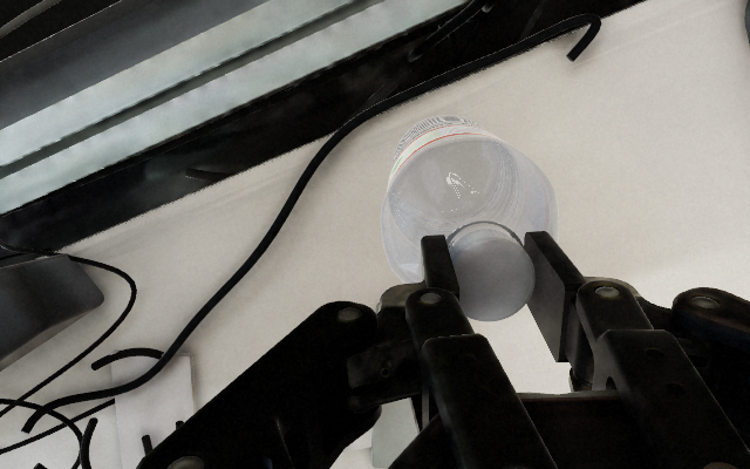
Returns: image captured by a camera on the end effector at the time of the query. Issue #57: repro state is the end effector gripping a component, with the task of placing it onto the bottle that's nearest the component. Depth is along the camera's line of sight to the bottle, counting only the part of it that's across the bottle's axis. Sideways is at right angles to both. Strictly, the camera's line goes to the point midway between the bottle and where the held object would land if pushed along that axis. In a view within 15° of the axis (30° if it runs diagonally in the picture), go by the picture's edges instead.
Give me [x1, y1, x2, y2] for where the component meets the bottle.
[410, 200, 570, 360]
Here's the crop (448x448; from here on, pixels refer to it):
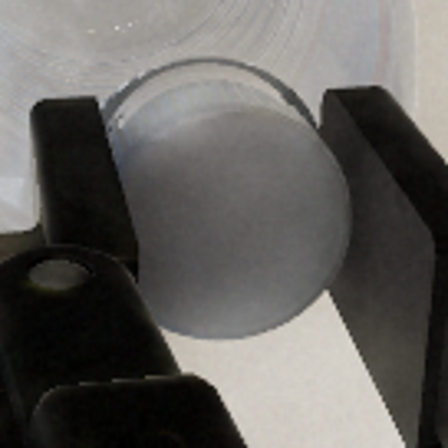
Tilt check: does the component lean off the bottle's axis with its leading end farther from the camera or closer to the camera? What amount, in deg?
Closer, 1°
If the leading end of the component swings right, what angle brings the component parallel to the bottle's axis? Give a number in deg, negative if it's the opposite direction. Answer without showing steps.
2
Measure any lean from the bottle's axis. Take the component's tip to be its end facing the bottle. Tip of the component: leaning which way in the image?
Left
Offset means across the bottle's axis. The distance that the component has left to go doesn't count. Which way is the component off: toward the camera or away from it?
Away from the camera, 2 mm.
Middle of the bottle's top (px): (195, 148)
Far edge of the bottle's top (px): (233, 240)
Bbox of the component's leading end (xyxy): [74, 54, 325, 291]
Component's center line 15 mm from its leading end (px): (224, 223)
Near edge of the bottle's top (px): (157, 52)
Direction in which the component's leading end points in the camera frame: [0.01, -0.28, 0.96]
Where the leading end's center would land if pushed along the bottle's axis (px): (195, 165)
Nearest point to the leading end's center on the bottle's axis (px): (200, 158)
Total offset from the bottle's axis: 0.2 cm
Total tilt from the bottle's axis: 2°
